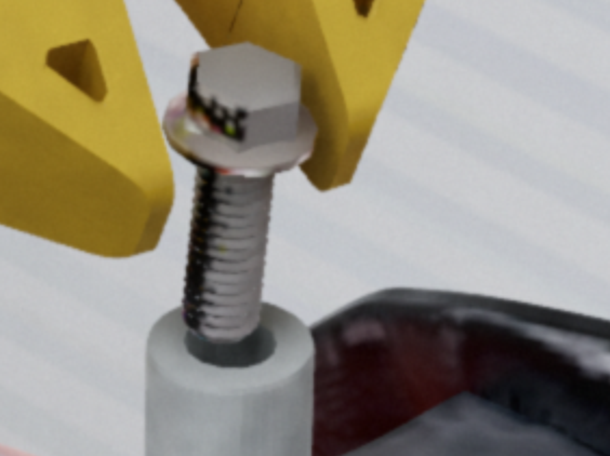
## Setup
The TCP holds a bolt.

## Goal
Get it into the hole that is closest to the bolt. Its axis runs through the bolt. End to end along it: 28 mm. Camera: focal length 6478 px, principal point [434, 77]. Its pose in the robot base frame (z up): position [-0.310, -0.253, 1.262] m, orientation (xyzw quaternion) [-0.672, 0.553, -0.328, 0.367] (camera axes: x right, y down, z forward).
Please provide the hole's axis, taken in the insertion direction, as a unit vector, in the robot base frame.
[0.00, 0.00, -1.00]
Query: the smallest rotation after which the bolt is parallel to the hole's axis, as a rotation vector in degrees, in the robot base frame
[-3, 1, 0]
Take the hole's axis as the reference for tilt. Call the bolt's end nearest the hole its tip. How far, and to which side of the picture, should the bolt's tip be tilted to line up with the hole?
3.1° to the right
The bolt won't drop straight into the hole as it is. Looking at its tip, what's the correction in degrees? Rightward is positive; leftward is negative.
+3.1°
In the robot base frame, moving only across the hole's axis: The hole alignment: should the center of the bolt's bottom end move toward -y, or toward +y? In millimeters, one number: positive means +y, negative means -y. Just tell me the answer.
-0.9
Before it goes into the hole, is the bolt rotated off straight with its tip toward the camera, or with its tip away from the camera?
It's rotated with its tip away from the camera.
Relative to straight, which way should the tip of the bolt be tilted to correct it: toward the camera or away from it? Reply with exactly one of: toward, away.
toward
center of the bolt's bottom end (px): [219, 326]
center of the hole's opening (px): [230, 342]
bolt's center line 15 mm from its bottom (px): [231, 189]
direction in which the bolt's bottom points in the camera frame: [-0.09, 0.84, 0.54]
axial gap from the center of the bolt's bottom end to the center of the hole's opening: 2.0 mm
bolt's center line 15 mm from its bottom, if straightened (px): [222, 185]
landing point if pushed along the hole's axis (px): [219, 344]
